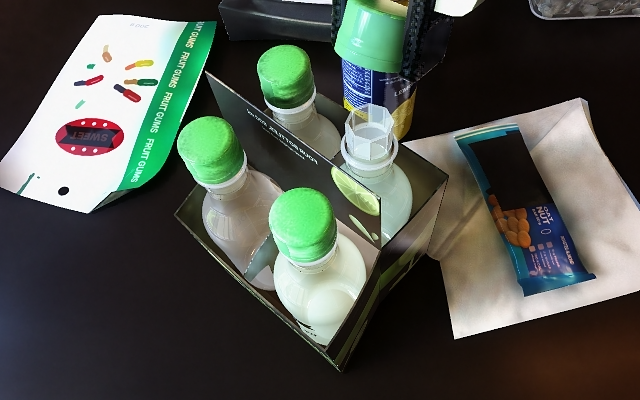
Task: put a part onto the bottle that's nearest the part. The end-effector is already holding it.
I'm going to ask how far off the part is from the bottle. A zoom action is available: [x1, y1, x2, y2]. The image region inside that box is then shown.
[260, 0, 470, 210]
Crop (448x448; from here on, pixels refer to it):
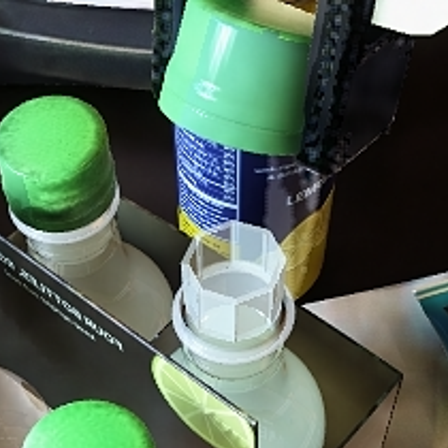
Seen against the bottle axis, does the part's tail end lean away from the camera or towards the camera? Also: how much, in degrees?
28 degrees away
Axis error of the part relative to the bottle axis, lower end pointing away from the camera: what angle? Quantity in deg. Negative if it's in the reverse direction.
-28
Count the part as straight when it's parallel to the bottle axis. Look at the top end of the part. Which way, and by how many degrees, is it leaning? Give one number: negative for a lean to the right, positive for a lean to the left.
-17°
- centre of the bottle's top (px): [233, 260]
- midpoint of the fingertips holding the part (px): [273, 113]
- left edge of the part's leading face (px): [158, 102]
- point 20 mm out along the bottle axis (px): [234, 192]
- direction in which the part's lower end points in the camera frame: [-0.23, 0.78, 0.58]
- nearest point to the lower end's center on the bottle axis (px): [235, 125]
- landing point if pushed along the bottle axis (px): [233, 259]
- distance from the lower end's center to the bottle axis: 0 mm
